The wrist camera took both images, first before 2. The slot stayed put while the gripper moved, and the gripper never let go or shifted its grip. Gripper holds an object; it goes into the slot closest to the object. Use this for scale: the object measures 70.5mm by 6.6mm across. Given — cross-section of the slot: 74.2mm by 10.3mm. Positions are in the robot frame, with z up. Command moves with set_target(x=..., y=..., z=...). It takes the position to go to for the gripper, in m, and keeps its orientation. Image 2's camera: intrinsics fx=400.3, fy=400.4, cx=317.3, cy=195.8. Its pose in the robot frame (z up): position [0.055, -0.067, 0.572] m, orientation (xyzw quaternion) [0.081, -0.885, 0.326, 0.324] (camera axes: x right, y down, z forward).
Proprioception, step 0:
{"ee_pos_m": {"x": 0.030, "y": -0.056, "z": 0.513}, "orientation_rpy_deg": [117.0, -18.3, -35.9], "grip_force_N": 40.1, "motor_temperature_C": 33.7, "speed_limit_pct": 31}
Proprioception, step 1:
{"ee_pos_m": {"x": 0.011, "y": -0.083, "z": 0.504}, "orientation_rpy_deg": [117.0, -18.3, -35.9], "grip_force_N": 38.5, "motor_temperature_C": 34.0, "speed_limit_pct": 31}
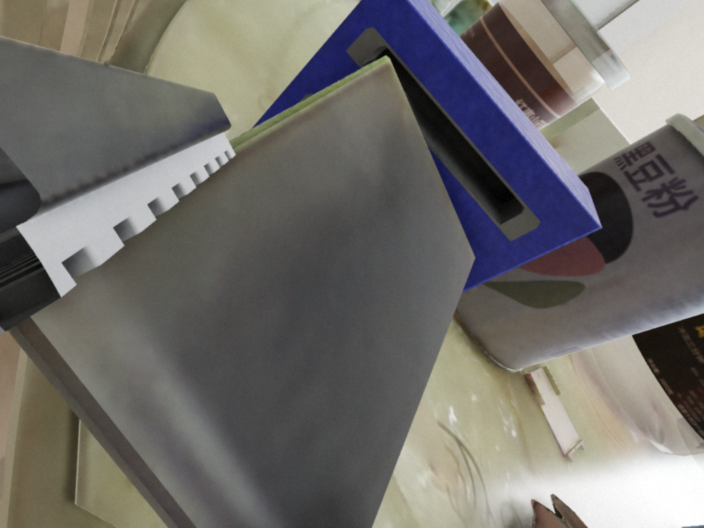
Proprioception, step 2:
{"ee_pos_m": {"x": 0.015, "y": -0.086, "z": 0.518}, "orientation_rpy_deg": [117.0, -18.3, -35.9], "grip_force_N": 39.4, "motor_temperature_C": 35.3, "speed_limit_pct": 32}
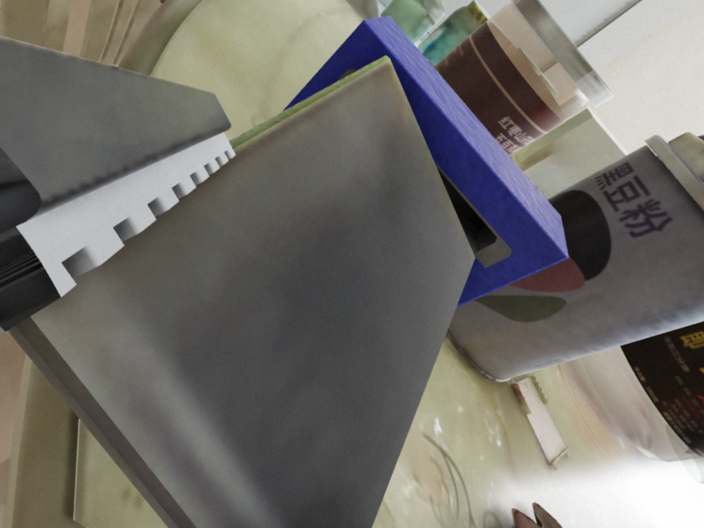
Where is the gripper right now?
{"x": 0.015, "y": -0.086, "z": 0.518}
